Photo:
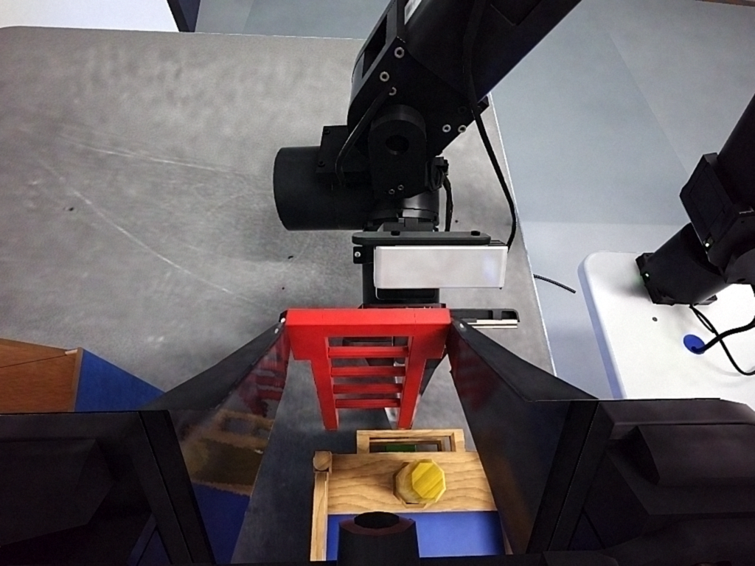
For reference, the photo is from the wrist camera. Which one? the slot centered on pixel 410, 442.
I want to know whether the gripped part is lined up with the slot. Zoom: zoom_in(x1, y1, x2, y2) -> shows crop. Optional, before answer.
zoom_in(250, 210, 520, 480)
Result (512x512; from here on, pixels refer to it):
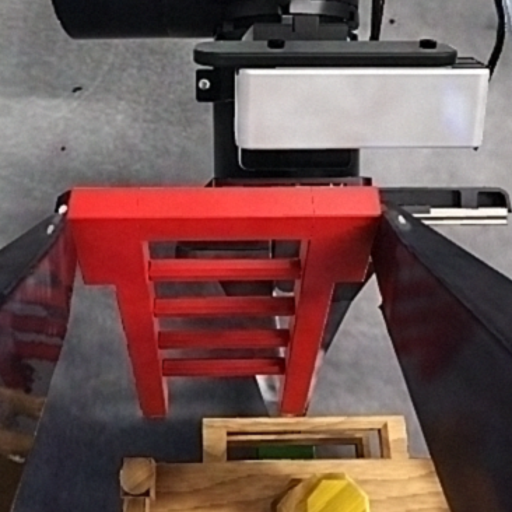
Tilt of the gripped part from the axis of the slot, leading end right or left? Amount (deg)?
0°
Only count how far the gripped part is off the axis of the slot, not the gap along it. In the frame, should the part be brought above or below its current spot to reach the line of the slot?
Below
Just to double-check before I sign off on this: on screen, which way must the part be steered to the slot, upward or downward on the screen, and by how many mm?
Downward, 7.4 mm
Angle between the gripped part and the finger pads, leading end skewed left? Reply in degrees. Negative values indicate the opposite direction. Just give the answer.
+1
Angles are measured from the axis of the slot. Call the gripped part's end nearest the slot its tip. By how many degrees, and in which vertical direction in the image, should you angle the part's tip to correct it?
12° up
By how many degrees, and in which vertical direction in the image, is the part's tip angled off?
12° down
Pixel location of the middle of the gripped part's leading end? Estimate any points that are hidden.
(223, 409)
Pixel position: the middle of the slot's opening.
(305, 441)
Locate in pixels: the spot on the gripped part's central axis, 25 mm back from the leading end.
(223, 373)
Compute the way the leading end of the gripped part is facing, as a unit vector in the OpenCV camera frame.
[-0.02, 0.67, 0.74]
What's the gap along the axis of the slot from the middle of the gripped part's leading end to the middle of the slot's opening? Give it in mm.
Hard to tell from nearly end-on: roughly 3 to 28 mm. A side view would settle it.
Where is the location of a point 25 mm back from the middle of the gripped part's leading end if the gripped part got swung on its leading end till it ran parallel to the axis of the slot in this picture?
(224, 393)
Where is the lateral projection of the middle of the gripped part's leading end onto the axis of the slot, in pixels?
(309, 436)
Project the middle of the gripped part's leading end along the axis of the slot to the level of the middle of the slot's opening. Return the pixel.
(222, 415)
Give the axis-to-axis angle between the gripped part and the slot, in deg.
12
